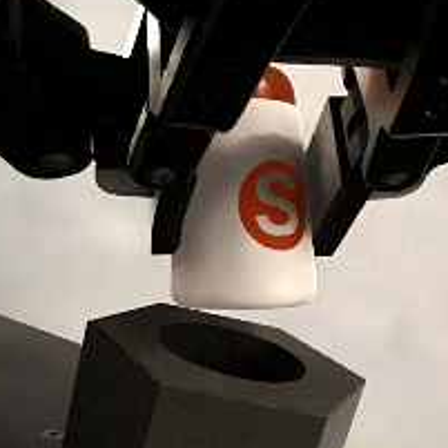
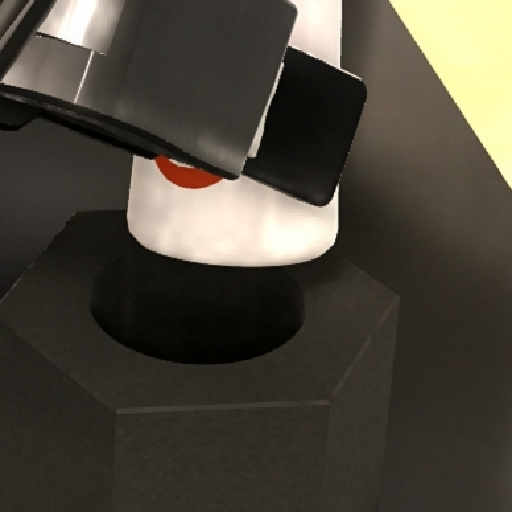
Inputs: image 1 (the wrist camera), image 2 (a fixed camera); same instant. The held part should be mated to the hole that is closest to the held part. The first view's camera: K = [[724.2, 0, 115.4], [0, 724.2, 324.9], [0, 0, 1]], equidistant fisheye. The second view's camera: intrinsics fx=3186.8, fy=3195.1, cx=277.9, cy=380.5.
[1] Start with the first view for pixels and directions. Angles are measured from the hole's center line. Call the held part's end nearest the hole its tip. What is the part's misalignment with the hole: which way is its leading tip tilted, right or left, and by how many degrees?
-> Right, 16 degrees

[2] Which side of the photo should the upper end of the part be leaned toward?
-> The right.

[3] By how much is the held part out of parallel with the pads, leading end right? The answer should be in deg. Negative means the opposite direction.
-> +1

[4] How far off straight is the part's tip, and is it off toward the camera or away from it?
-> 9°, toward the camera

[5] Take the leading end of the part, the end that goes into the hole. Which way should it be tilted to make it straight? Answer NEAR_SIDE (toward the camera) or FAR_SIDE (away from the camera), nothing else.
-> FAR_SIDE

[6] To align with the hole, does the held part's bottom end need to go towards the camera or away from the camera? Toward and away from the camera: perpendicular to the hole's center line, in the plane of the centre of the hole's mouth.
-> towards

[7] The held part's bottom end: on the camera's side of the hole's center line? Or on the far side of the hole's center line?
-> far side
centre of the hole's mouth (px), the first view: (231, 350)
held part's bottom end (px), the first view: (243, 305)
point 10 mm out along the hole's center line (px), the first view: (242, 309)
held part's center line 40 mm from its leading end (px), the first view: (238, 137)
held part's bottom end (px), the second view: (231, 244)
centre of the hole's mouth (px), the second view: (197, 301)
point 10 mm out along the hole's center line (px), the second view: (200, 250)
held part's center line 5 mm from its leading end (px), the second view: (232, 215)
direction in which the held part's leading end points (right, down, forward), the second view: [-0.06, 0.96, 0.29]
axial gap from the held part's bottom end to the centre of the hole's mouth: 9.7 mm
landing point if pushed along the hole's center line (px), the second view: (227, 294)
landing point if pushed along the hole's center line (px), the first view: (233, 343)

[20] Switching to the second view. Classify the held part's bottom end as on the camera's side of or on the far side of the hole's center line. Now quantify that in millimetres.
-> far side, 2.9 mm

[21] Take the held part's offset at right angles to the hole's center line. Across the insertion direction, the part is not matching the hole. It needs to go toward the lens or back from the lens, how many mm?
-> Toward the lens, 2.9 mm.
